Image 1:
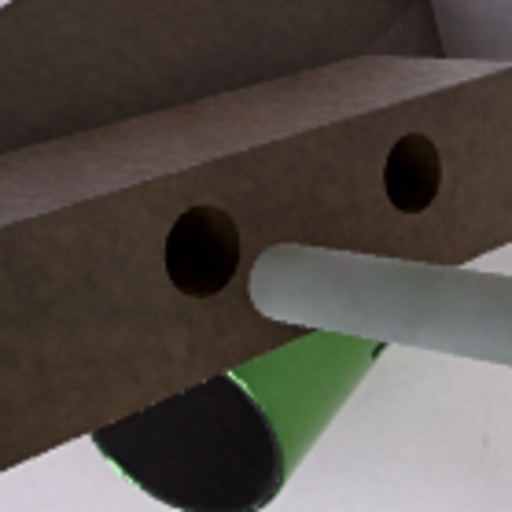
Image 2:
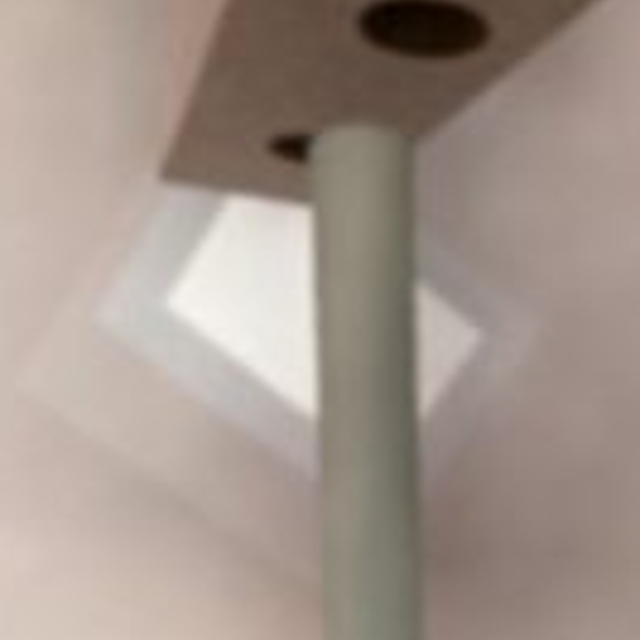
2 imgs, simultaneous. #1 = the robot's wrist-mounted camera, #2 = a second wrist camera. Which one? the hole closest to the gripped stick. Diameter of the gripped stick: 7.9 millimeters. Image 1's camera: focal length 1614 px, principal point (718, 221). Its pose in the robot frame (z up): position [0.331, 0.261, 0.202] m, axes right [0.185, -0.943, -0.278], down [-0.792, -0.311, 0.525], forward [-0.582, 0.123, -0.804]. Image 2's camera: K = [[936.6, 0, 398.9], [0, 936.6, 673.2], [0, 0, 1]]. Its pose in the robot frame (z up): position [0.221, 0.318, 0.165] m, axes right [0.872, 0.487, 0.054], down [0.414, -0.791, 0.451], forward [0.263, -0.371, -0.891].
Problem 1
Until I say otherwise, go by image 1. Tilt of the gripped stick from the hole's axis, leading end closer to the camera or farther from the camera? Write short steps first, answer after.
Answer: Leading end at (279, 281)
30 mm back along its center line: (469, 313)
If it were straight, that would be at (503, 315)
The difference has a component of 30.9 px closer to the camera
At about 6.98 px/mm, that's 30.9 / 6.98 = 4.4 mm
Its tail end leans asin(4.4 / 30) = 8° that way, so its leading end points farther from the camera
Answer: Farther
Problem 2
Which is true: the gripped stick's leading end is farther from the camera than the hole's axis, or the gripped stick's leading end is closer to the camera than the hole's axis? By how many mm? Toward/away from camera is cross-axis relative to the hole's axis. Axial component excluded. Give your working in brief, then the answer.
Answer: Image 1: leading end at (279, 281), hole at (203, 251)
Image 2: leading end at (361, 144), hole at (423, 29)
Let g be the gap along the axis, d the offset away from image 1's camera, and s the offset downward in image 1
s ≈ 1.9 mm
In image 1 it looks 7.9 mm out along the axis: 0.65 g + 0.76 d - 0.01 s = 7.9
In image 2 it looks 7.5 mm out along the axis: 0.93 g + 0.27 d - 0.25 s = 7.5
Solving: g = 7.4 mm, d = 4.1 mm
Answer: Farther, 4.1 mm
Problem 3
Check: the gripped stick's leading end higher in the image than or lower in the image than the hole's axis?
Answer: Lower
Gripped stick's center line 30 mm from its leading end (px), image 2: (370, 541)
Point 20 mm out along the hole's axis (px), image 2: (403, 319)
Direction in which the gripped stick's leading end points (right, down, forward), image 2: [-0.02, -0.99, -0.11]
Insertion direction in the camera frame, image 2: [0.07, -0.97, -0.22]
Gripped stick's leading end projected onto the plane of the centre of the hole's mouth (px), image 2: (367, 34)
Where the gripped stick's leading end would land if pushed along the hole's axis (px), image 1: (230, 273)
